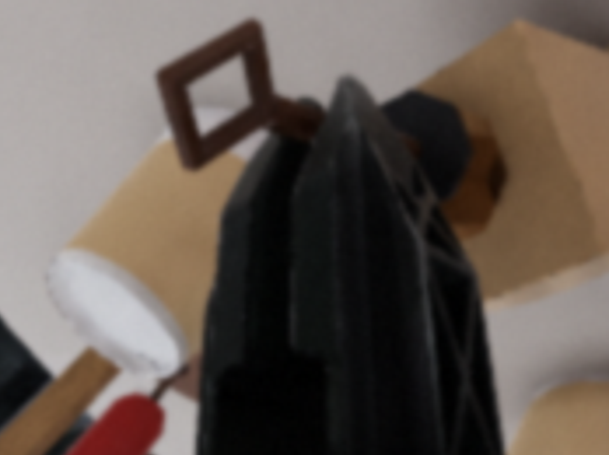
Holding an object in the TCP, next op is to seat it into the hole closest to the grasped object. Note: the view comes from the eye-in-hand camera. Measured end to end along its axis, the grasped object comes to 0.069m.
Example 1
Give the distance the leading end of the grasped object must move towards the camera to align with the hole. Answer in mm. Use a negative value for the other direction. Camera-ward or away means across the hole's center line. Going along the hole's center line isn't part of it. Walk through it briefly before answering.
Leading end at (415, 152), hole at (442, 175)
Gap along the axis ≈ 7.7 mm
Pushed straight in, it lands at (439, 155)
Its miss has a component of 5.7 px further from the camera
Scale that way ≈ 3.75 px/mm
Offset = 5.7 / 3.75 = 1.5 mm
Final answer: +1.5
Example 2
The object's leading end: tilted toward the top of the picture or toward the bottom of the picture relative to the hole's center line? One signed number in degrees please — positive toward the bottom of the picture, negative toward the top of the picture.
+4
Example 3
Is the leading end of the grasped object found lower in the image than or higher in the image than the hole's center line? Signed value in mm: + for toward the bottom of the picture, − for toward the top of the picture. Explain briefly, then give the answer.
Leading end at (415, 152), hole at (442, 175)
Gap along the axis ≈ 7.7 mm
Pushed straight in, it lands at (439, 155)
Its miss has a component of 20.3 px toward the top of the picture
Scale that way ≈ 4.68 px/mm
Offset = 20.3 / 4.68 = 4.3 mm
Final answer: -4.3
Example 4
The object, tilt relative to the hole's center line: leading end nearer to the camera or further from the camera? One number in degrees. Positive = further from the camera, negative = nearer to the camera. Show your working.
Leading end at (415, 152)
50 mm back along its center line: (258, 107)
If it were straight, that would be at (204, 122)
The difference has a component of 43.5 px nearer to the camera
At about 3.76 px/mm, that's 43.5 / 3.76 = 11.6 mm
Its rear end leans asin(11.6 / 50) = 13° that way, so its leading end points further from the camera
Final answer: +13
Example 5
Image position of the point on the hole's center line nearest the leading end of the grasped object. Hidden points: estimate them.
(419, 174)
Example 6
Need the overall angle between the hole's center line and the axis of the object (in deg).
14°
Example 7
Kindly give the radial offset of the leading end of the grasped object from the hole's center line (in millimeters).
4.6 mm
